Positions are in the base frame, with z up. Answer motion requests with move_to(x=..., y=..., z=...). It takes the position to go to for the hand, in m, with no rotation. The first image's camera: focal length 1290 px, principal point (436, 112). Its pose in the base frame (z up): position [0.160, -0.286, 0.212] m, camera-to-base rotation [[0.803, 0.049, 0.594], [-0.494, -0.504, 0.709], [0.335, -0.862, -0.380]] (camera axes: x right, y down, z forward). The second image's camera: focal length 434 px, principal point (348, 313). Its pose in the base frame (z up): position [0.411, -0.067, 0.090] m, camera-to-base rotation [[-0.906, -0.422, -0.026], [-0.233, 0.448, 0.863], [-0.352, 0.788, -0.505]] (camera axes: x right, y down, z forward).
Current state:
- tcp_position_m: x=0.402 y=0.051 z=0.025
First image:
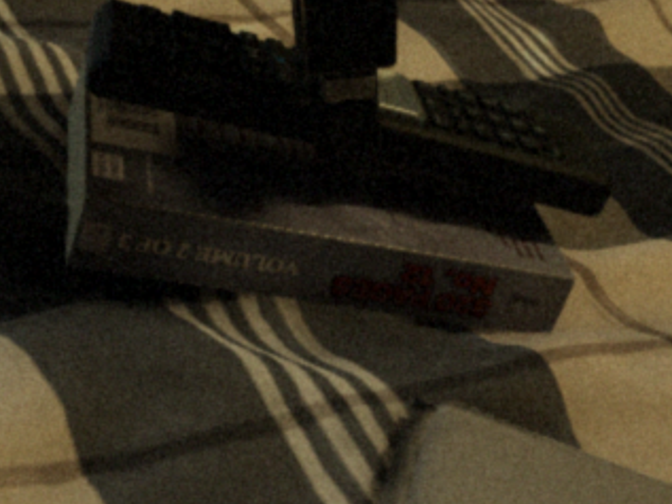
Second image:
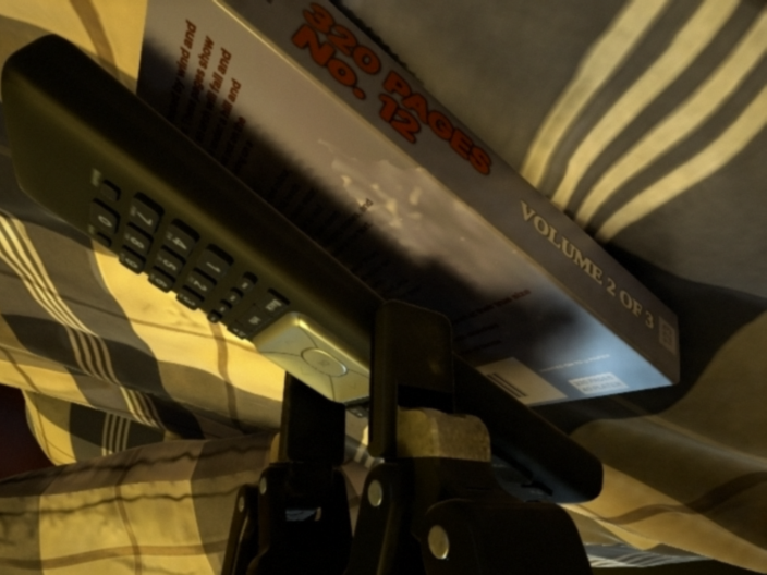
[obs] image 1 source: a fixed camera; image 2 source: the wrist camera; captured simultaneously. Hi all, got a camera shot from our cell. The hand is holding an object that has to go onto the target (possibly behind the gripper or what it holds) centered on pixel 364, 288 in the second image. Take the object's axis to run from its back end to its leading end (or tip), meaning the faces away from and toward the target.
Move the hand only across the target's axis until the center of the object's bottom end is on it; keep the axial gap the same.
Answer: move_to(x=0.400, y=0.058, z=0.025)

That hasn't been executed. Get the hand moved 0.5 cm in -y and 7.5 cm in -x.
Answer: move_to(x=0.327, y=0.046, z=0.025)
